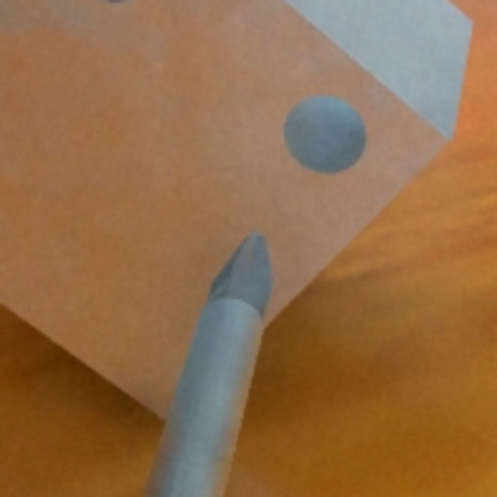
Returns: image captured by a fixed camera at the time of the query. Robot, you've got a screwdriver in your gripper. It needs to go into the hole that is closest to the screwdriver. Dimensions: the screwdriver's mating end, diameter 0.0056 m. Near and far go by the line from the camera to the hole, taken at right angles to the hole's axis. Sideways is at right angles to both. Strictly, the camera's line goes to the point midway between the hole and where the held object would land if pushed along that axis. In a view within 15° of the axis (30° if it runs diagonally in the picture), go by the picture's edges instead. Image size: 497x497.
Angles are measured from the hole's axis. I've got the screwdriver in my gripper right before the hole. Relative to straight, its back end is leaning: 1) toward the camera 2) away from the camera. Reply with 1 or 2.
2
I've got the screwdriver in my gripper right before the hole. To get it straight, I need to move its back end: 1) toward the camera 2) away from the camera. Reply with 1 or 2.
1
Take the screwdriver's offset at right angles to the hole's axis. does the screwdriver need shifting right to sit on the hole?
yes
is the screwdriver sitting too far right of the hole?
no
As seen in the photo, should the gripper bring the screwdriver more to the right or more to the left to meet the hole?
It should bring it more to the right.
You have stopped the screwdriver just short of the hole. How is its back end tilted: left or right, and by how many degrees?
Right, 5°
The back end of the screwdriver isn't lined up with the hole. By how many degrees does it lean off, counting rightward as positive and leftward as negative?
+5°
